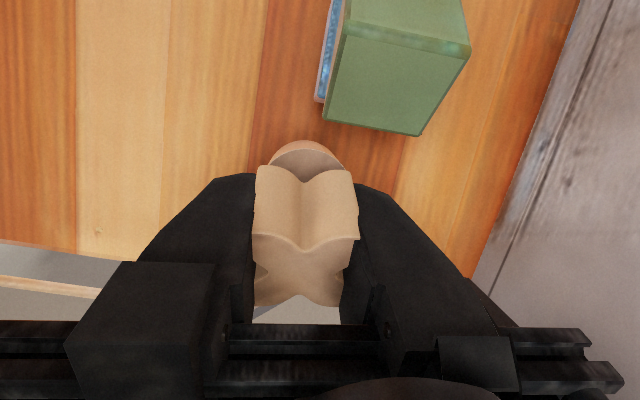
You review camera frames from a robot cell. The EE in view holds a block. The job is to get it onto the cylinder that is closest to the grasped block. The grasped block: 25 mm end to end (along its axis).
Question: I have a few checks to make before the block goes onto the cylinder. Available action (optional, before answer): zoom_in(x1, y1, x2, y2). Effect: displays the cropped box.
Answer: zoom_in(190, 110, 400, 320)
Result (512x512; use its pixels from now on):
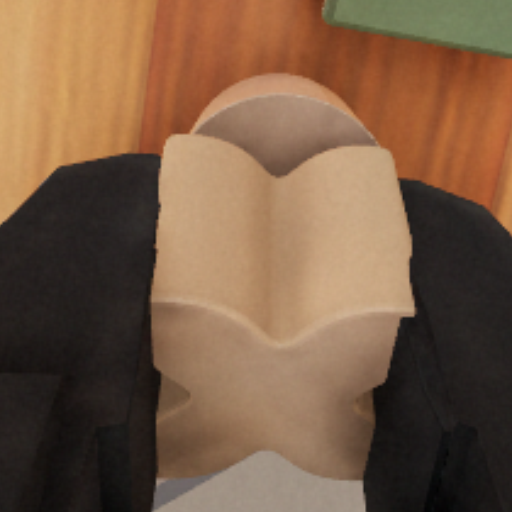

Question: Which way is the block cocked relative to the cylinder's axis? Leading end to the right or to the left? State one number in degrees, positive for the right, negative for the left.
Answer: 1

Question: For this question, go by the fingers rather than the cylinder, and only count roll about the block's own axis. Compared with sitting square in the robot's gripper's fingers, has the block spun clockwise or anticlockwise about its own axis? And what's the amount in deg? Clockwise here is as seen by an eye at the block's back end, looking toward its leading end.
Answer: 0°

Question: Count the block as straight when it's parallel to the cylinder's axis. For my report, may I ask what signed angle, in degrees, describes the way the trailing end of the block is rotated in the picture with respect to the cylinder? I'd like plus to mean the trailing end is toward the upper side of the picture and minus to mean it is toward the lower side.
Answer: -22°

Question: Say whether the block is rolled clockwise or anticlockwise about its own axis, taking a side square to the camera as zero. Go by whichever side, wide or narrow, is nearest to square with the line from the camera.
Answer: Clockwise

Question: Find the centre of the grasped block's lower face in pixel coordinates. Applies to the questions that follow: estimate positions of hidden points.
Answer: (273, 229)

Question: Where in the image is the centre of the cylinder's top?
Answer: (281, 211)

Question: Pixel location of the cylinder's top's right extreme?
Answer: (399, 210)

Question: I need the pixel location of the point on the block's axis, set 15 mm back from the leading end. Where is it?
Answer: (273, 322)

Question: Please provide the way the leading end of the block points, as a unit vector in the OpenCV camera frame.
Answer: [-0.05, -0.61, 0.79]

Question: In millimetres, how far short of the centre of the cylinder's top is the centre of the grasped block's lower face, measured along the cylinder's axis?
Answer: Unclear when looking along the axis: about 0 to 9 mm. A look from the side would settle it.

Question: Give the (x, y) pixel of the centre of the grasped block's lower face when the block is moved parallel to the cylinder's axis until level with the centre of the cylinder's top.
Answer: (272, 216)
